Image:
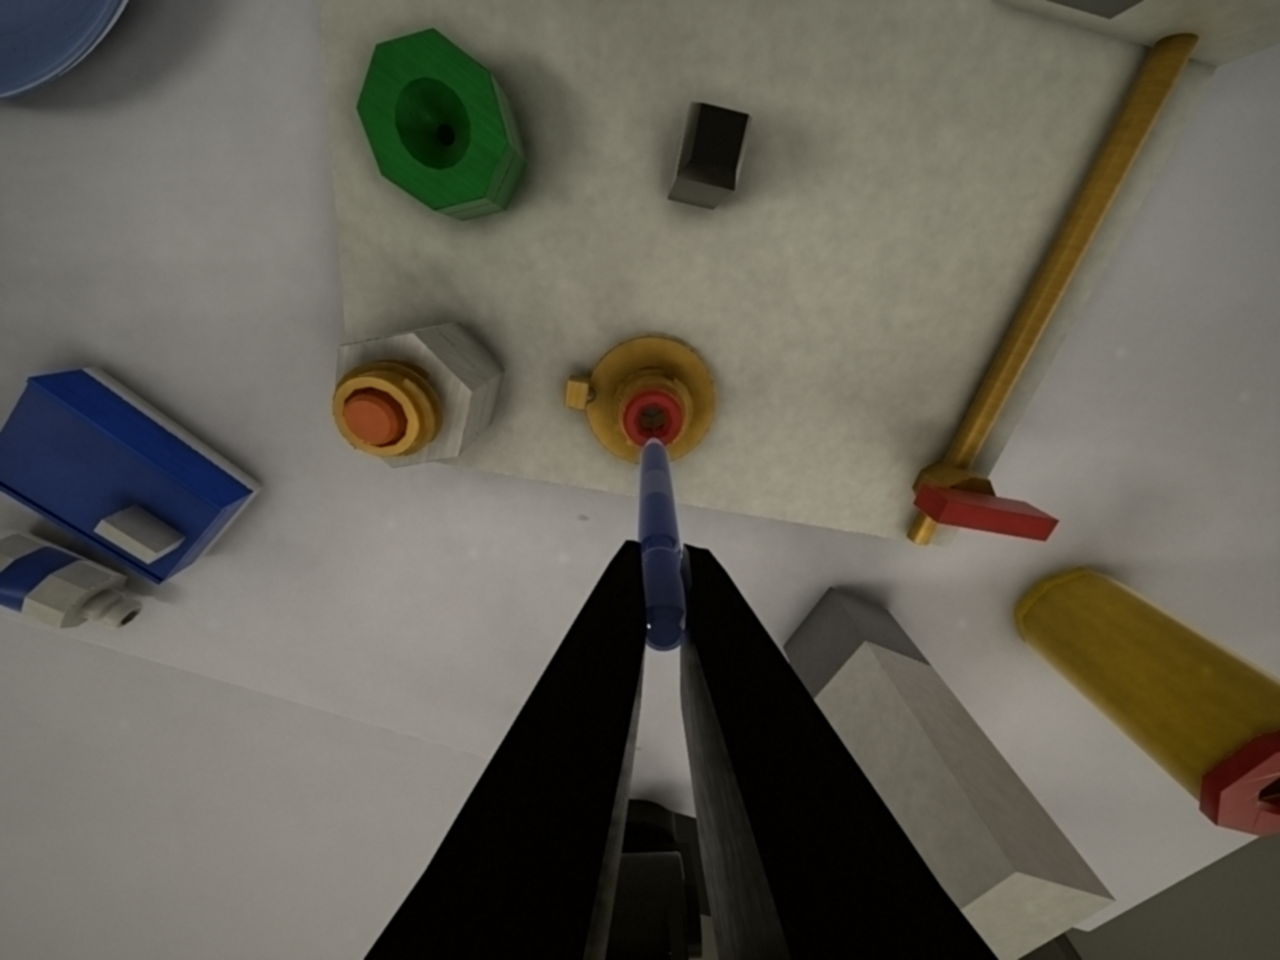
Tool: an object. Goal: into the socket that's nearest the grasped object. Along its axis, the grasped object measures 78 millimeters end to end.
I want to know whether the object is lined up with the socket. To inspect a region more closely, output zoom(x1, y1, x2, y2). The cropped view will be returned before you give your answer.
zoom(590, 360, 710, 480)
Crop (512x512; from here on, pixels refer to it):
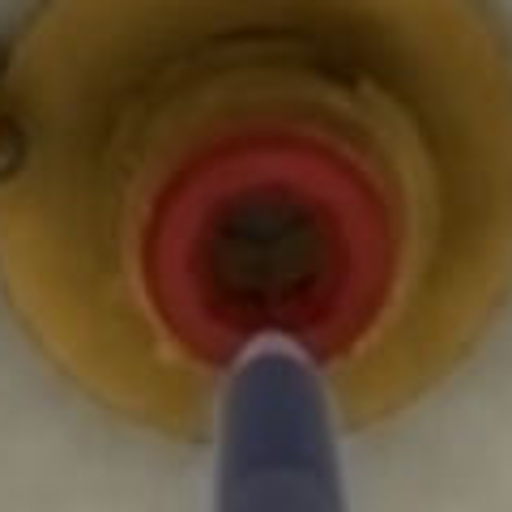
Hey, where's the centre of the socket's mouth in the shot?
[269, 262]
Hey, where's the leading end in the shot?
[271, 354]
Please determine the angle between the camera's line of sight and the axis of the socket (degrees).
16.6 degrees
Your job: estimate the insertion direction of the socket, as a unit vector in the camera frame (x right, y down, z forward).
[-0.02, -0.41, 0.91]
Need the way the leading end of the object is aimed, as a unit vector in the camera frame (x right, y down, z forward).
[0.01, -0.41, 0.91]
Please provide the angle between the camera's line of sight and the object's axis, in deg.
19.2 degrees
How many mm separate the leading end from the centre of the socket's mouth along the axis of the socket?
4 mm
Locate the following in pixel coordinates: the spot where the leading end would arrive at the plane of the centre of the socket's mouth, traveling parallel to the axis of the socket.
[269, 337]
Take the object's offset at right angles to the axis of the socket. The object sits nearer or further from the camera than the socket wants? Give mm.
Further, 5 mm.
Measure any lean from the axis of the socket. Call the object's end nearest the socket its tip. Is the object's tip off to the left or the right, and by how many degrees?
The right, 1.5°
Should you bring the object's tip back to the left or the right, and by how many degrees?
The left, 1.5°
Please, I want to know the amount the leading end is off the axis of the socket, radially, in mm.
5 mm
